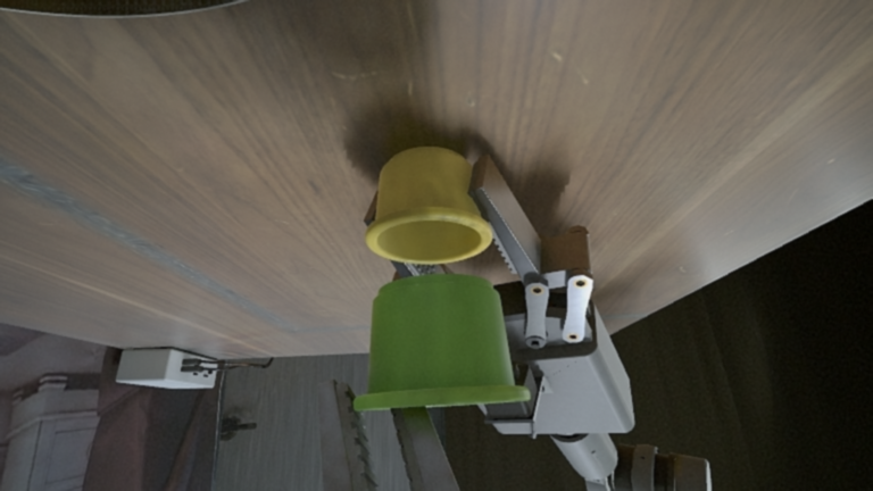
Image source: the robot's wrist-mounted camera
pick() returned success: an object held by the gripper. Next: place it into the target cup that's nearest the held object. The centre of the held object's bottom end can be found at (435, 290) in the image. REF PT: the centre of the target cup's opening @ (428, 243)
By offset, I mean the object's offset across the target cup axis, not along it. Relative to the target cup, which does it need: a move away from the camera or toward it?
away
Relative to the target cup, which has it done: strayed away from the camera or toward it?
toward
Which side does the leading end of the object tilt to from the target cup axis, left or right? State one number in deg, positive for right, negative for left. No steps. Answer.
-1
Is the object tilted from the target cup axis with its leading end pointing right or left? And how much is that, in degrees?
left, 1 degree
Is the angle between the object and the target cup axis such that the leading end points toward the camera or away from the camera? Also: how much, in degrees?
toward, 1 degree
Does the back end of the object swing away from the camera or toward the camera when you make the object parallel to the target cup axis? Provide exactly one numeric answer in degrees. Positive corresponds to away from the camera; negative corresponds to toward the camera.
-1
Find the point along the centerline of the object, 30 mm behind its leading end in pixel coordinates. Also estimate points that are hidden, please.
(441, 390)
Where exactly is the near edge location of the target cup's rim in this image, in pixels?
(427, 220)
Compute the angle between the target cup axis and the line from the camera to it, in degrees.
68 degrees
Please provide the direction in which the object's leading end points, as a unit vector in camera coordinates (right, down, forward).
[-0.06, -0.93, 0.36]
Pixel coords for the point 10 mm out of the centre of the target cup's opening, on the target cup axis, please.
(429, 264)
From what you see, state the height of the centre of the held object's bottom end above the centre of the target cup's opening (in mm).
33.2 mm
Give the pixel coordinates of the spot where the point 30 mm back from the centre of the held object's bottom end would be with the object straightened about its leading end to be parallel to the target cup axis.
(439, 390)
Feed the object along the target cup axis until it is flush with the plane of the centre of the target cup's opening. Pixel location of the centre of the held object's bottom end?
(431, 197)
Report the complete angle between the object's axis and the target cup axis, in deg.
1 degree
